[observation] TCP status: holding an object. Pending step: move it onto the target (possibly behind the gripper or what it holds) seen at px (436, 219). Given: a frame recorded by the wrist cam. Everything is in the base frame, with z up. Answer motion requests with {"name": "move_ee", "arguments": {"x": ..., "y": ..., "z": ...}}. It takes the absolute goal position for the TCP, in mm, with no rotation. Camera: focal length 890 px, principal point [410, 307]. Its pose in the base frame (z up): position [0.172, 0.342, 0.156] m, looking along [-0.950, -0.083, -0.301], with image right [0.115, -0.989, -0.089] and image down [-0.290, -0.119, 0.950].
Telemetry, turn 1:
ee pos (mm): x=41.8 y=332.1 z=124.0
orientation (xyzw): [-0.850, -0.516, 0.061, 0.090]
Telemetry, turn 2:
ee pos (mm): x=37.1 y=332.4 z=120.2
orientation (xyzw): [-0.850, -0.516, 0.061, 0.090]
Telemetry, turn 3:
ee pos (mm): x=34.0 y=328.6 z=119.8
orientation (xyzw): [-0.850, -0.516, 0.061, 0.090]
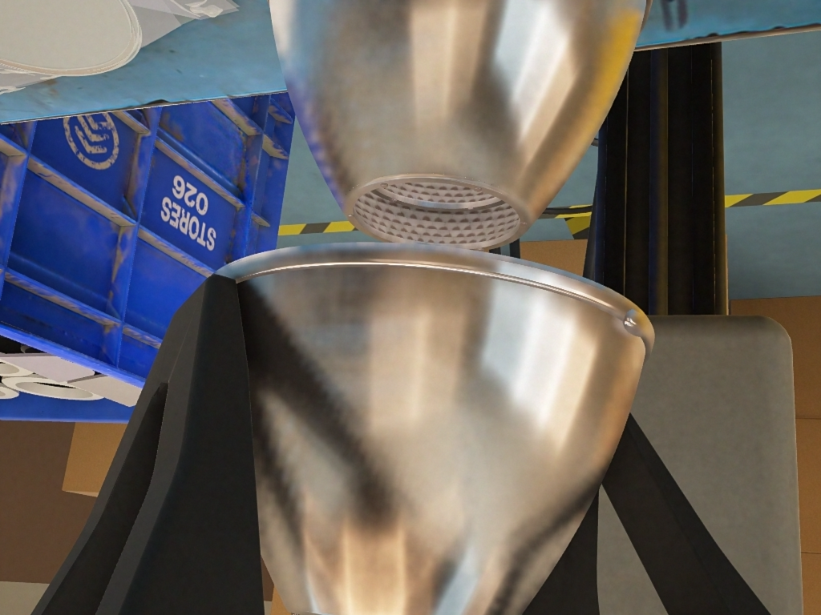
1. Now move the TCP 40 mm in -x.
{"name": "move_ee", "arguments": {"x": -6.0, "y": 328.6, "z": 119.8}}
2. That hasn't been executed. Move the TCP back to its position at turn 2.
{"name": "move_ee", "arguments": {"x": 37.1, "y": 332.4, "z": 120.2}}
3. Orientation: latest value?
[-0.850, -0.516, 0.061, 0.090]
